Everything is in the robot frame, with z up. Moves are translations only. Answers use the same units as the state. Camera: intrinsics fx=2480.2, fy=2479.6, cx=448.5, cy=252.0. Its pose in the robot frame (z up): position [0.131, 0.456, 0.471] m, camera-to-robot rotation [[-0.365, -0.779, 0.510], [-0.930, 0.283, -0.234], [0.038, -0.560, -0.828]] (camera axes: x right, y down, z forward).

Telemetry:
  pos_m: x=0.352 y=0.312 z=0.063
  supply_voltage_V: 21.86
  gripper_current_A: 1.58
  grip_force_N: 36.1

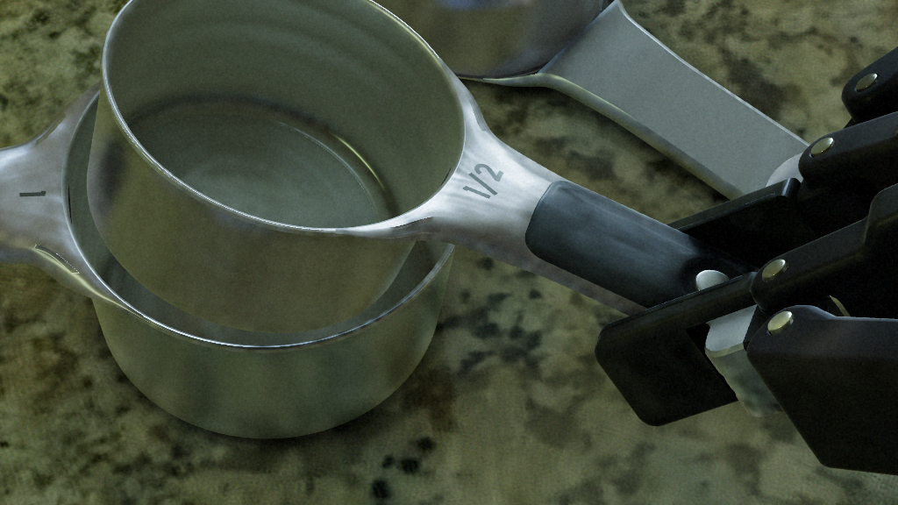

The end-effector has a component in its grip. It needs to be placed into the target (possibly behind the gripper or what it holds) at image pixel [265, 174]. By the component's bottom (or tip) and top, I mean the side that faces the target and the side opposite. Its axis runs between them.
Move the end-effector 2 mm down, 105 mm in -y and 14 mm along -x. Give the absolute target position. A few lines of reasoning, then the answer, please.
Now at x=0.352 y=0.312 z=0.063
Move by x=-0.014 y=-0.105 z=-0.002
x: 0.352 - 0.014 = 0.338
y: 0.312 - 0.105 = 0.207
z: 0.063 - 0.002 = 0.061
So: x=0.338 y=0.207 z=0.061

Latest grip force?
36.1 N

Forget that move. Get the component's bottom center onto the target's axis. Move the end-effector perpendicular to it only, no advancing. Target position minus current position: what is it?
x=0.016 y=-0.009 z=0.000
